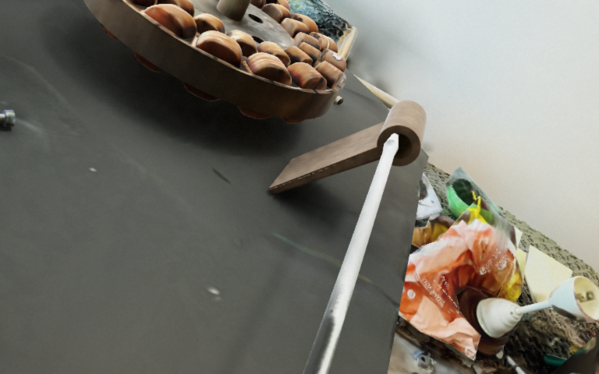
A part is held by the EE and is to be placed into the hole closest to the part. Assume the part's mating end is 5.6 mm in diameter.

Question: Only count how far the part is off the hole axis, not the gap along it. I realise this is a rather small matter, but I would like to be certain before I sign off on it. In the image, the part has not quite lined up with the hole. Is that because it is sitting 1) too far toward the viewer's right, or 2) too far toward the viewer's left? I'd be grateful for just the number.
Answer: 2
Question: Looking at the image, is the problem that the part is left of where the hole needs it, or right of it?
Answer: It's left of it.
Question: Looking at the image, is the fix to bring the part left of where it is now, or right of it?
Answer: The fix is to bring it right.
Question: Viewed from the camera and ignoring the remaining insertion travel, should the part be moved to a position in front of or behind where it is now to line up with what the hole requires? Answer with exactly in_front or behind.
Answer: behind
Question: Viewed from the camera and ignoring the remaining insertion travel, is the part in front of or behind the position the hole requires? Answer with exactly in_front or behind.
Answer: in_front
